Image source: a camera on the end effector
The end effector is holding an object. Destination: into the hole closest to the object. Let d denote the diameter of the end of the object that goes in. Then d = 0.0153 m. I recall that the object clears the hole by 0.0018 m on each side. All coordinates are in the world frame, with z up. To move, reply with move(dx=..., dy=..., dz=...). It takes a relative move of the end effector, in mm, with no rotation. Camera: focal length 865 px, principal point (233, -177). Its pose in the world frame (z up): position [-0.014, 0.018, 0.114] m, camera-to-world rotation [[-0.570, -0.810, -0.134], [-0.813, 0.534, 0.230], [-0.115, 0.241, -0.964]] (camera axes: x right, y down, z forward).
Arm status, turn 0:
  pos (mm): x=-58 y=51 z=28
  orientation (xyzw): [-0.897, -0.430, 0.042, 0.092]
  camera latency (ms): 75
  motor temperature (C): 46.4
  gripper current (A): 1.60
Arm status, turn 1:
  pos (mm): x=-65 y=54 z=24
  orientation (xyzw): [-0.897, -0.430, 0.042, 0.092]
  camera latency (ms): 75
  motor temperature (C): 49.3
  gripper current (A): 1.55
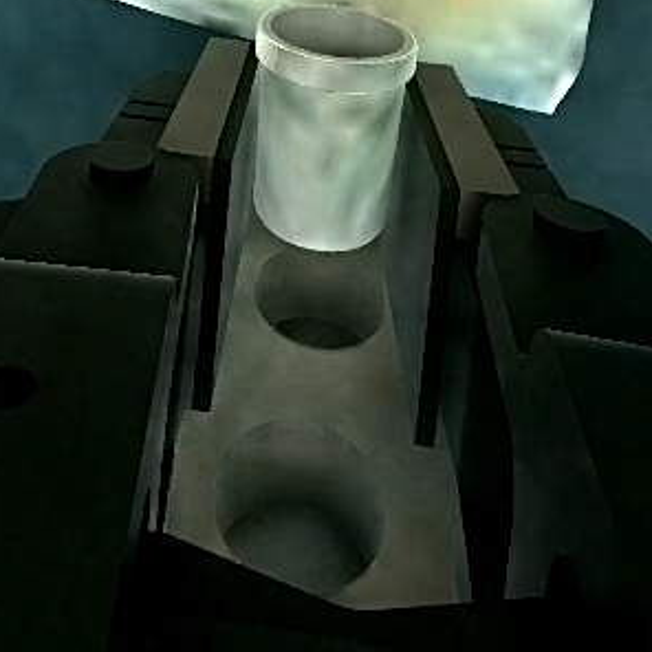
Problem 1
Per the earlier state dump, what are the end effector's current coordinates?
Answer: x=-65 y=54 z=24
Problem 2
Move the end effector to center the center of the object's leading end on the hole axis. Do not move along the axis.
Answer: move(dx=0, dy=0, dz=9)
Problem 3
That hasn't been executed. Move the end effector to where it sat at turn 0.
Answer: move(dx=7, dy=-3, dz=4)
